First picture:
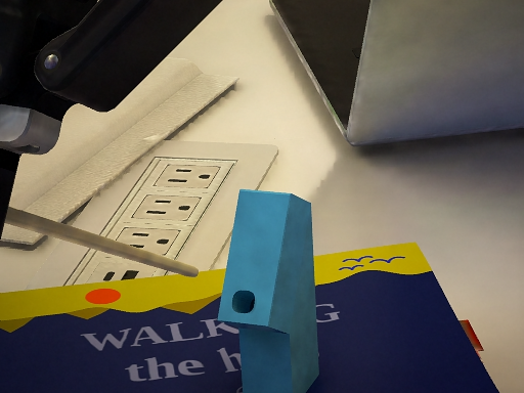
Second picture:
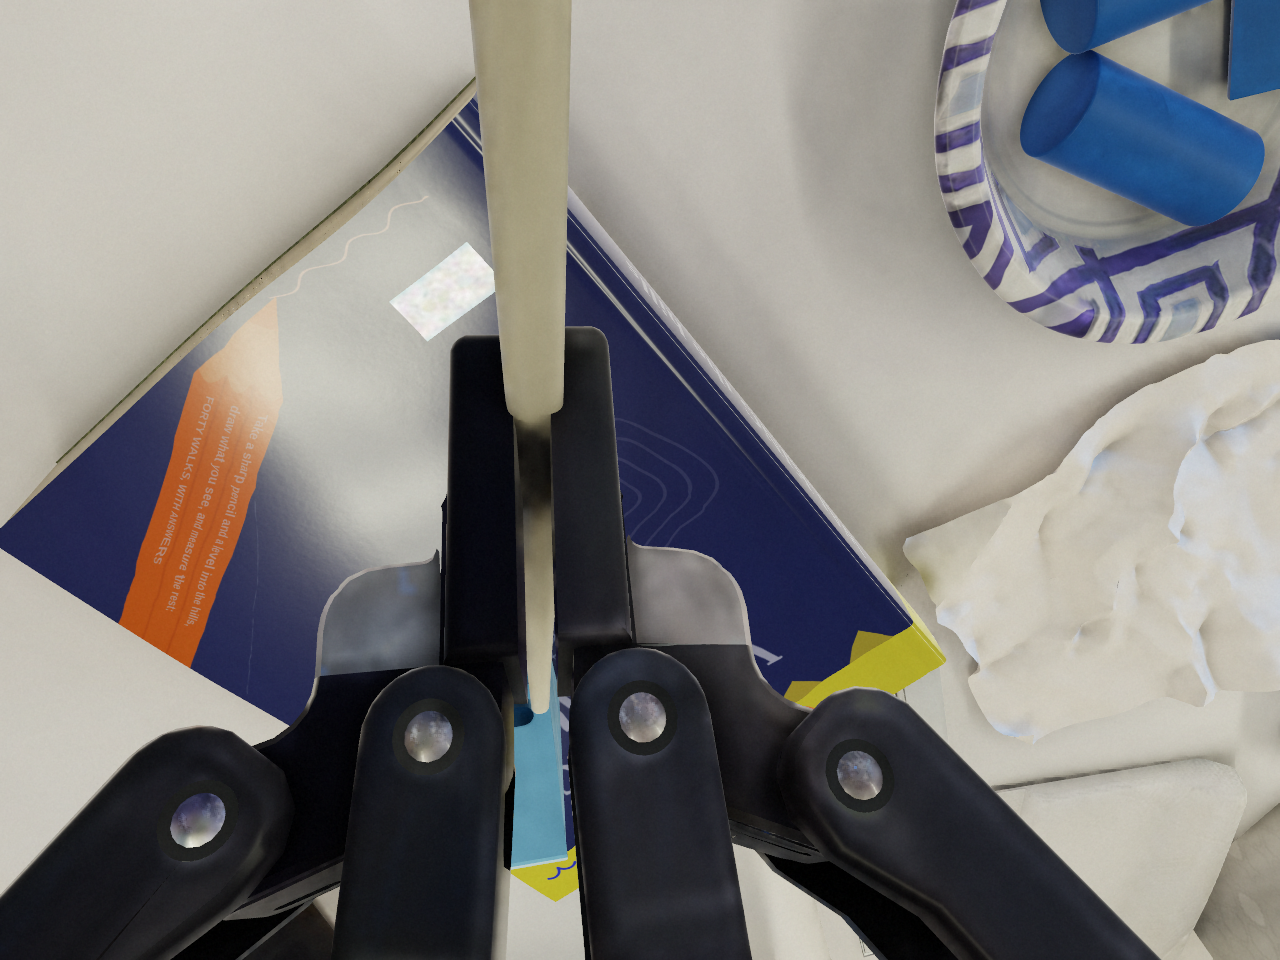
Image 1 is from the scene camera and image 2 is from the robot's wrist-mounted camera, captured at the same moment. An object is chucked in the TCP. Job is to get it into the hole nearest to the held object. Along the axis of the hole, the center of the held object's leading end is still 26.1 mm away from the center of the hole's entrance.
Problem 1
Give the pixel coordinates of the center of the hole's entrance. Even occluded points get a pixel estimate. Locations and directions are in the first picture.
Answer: (243, 301)
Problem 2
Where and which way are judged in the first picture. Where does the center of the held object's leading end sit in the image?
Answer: (194, 272)
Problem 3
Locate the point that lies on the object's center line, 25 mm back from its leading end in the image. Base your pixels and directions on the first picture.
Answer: (156, 260)
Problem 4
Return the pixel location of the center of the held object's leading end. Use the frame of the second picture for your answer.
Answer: (540, 707)
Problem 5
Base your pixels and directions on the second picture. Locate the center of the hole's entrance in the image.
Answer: (518, 711)
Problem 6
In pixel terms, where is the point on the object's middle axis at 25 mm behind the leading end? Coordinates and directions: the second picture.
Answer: (539, 682)
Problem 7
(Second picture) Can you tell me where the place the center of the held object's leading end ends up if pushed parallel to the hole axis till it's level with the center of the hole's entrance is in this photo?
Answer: (541, 726)
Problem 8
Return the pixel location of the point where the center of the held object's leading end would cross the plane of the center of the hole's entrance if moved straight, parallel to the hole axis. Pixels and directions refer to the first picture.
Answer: (230, 286)
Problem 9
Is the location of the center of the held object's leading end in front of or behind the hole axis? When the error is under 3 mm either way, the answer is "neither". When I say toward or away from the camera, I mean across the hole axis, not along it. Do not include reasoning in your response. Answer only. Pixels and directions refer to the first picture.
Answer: Behind
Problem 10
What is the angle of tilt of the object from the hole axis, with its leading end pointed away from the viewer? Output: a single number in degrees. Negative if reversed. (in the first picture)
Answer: 0
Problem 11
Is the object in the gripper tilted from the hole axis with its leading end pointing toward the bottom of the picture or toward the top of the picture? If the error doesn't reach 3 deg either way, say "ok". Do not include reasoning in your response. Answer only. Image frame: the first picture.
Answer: ok
